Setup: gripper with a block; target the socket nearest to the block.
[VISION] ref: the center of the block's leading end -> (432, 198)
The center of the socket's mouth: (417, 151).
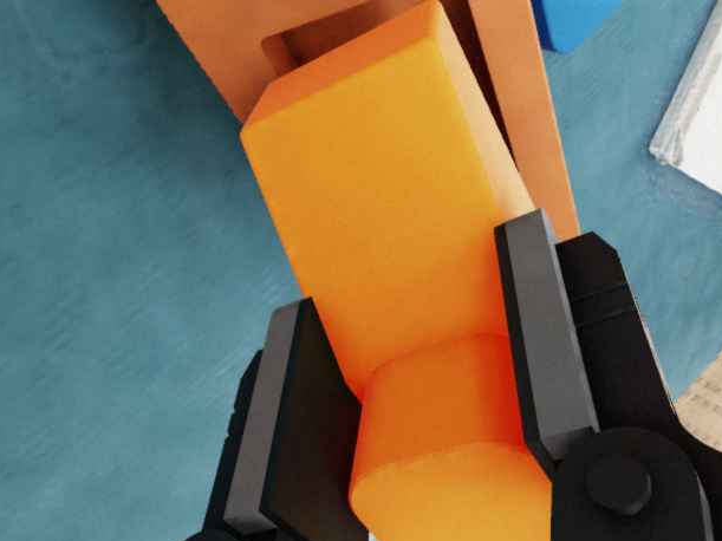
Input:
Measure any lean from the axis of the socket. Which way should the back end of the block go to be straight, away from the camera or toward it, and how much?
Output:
Away from the camera, 17 degrees.
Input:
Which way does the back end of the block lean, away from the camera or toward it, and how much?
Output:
Toward the camera, 17 degrees.
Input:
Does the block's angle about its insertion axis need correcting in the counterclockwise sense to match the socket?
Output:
No.
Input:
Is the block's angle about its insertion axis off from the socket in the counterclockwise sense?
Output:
Yes.
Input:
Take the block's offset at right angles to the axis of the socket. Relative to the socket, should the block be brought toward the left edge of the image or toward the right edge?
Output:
It should be brought toward the left edge.
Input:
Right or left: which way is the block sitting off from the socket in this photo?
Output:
right
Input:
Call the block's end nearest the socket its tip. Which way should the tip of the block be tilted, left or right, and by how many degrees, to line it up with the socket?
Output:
Left, 4 degrees
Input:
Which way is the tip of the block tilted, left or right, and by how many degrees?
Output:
Right, 4 degrees
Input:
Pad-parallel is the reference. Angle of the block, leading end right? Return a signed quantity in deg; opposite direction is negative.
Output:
1
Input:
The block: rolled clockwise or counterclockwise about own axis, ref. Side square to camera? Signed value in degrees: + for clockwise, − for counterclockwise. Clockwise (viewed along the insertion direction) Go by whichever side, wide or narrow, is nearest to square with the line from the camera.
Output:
-29
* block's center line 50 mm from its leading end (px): (416, 400)
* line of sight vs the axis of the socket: 43°
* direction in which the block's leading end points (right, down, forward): [0.11, -0.61, 0.78]
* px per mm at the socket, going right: 5.1
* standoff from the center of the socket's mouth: 12.7 mm
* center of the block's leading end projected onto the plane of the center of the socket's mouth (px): (429, 150)
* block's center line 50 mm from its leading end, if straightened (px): (446, 458)
